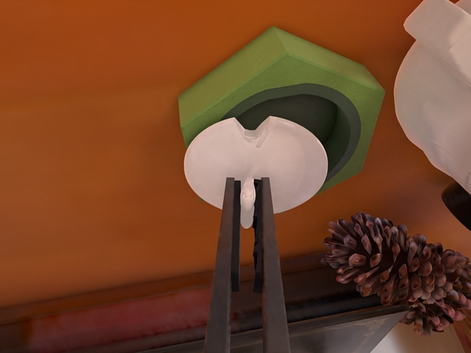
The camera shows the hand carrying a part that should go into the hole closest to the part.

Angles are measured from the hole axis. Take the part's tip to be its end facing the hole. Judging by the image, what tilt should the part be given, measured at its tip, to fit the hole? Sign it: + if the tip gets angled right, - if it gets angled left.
-11°

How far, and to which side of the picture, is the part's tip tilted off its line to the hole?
11° to the right

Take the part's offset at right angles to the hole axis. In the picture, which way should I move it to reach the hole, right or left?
right
